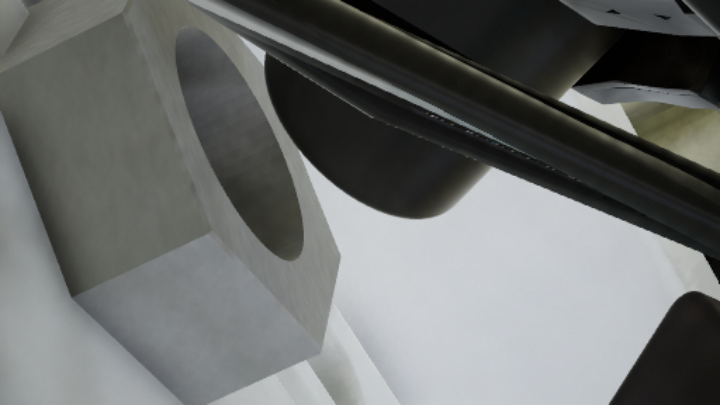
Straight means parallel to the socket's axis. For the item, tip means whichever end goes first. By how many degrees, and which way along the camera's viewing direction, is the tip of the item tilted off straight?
20.4° away from the camera
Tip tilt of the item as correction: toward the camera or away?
As correction, the tip should be tilted 20.4° toward the camera.
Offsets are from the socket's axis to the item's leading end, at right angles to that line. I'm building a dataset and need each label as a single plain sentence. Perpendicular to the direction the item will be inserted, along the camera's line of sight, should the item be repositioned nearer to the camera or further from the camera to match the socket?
It should be repositioned further from the camera.
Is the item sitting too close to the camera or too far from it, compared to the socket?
Too close
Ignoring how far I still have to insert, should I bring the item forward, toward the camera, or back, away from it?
I should bring it back.
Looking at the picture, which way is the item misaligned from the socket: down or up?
Down
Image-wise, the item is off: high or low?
Low
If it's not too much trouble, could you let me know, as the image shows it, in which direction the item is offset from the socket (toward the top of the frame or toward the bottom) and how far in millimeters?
Toward the bottom of the frame, 6 mm
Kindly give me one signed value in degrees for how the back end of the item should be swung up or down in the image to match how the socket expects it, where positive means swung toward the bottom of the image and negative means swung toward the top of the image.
+16.9°
